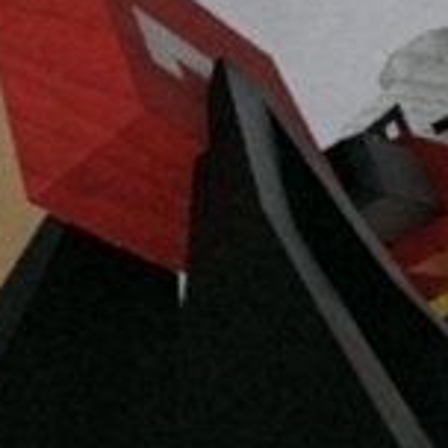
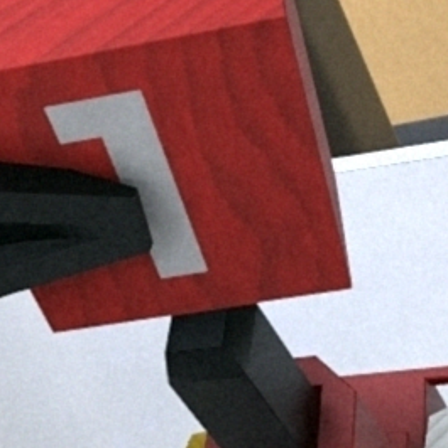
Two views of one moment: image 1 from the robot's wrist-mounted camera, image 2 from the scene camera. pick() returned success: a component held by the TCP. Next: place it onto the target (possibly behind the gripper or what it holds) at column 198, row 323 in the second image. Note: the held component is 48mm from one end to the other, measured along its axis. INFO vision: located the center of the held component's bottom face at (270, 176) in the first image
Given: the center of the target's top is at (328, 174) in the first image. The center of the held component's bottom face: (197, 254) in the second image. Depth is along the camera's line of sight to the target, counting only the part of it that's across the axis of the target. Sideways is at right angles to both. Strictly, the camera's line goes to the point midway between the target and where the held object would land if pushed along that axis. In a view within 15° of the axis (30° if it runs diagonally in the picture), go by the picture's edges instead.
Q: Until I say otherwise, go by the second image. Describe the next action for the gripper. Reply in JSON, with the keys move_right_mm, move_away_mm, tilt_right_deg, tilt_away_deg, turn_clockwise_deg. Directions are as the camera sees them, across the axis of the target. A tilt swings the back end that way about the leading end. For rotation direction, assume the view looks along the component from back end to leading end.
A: {"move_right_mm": -5.3, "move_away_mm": -4.2, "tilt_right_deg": -9, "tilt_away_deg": 8, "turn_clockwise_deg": 15}
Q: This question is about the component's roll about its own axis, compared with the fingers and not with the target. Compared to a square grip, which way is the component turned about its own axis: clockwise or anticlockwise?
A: anticlockwise
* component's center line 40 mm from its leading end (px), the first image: (92, 69)
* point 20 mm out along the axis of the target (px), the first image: (259, 151)
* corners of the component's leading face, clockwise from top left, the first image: (187, 123), (271, 55), (369, 237), (267, 311)
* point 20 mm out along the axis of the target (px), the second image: (133, 234)
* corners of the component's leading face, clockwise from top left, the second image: (60, 222), (335, 176), (353, 290), (52, 334)
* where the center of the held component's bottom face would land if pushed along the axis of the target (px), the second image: (216, 281)
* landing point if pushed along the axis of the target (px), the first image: (291, 183)
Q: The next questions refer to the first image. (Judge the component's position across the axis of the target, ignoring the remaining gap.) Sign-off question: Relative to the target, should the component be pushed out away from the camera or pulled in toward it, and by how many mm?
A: In toward the camera, 6.0 mm
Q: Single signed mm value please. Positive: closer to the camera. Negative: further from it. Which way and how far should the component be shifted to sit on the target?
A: 6.0
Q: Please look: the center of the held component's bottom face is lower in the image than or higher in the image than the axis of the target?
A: lower
